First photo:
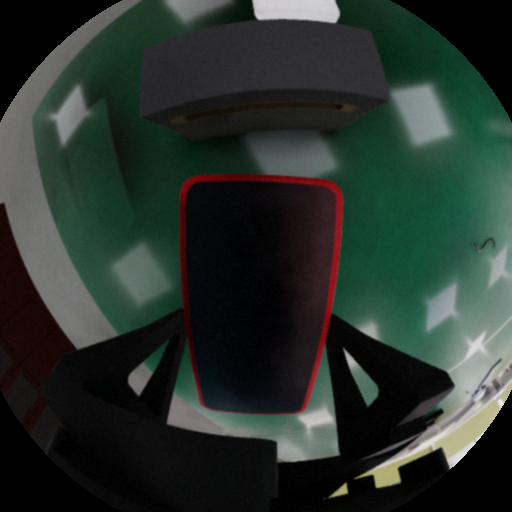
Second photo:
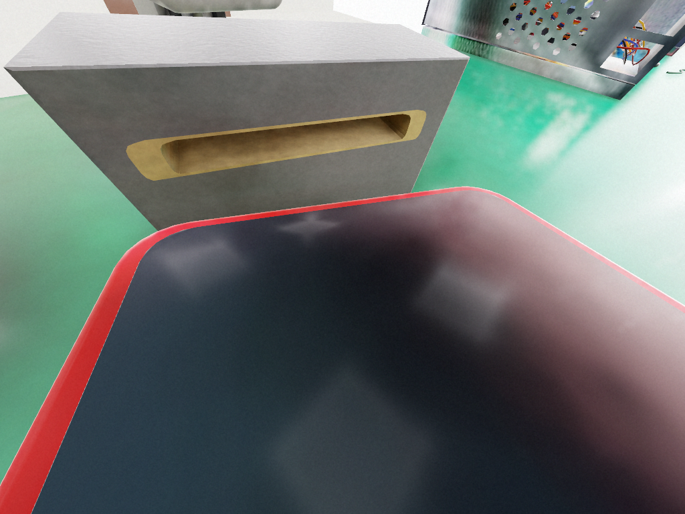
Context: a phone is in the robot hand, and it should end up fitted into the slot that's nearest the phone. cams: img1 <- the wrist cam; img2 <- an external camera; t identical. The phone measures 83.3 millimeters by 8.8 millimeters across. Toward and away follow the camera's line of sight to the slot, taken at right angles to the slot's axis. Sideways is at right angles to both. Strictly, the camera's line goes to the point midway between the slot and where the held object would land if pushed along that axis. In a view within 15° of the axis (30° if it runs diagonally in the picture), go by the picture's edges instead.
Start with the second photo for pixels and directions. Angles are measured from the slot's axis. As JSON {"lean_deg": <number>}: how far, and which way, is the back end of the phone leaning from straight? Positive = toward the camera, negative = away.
{"lean_deg": 12}

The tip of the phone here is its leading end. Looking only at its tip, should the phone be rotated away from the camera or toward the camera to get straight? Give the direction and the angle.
Toward the camera, 12°

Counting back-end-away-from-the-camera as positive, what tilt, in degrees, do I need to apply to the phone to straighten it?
12 degrees

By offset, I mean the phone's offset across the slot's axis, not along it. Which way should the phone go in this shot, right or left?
It should go right.

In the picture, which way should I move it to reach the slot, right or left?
right

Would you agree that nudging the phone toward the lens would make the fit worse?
Yes

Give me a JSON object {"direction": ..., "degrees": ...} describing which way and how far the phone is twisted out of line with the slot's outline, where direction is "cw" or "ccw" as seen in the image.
{"direction": "cw", "degrees": 2}

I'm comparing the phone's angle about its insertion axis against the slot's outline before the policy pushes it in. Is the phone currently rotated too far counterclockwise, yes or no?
No.

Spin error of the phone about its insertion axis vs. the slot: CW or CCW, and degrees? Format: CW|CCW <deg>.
CW 2
